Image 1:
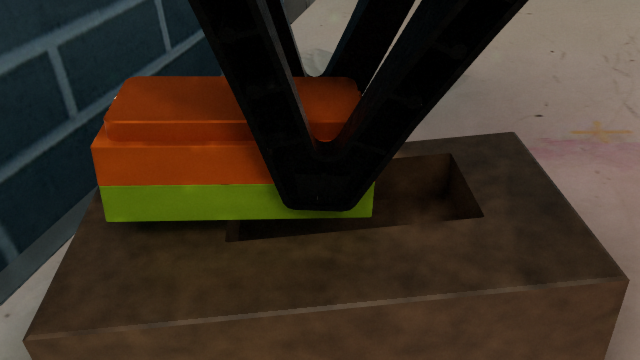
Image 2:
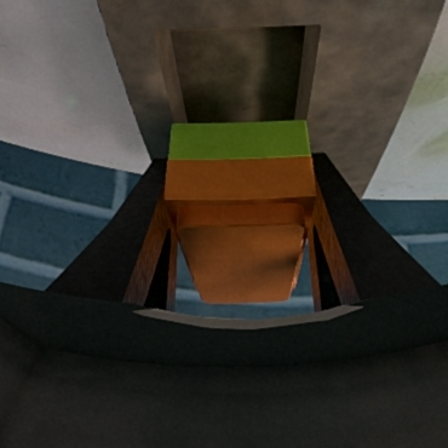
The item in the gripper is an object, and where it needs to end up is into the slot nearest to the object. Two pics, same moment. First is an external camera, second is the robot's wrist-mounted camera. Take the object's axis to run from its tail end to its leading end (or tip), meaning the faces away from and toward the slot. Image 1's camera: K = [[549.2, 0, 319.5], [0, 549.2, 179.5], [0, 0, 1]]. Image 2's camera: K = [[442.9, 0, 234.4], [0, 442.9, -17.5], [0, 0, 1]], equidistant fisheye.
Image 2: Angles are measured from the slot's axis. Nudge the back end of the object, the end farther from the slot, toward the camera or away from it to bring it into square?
Away from it
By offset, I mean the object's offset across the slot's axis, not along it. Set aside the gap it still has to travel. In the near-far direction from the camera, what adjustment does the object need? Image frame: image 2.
Move it nearer the camera.
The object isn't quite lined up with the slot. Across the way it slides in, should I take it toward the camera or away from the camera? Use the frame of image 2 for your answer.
toward
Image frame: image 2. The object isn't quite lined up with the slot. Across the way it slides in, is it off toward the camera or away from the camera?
away
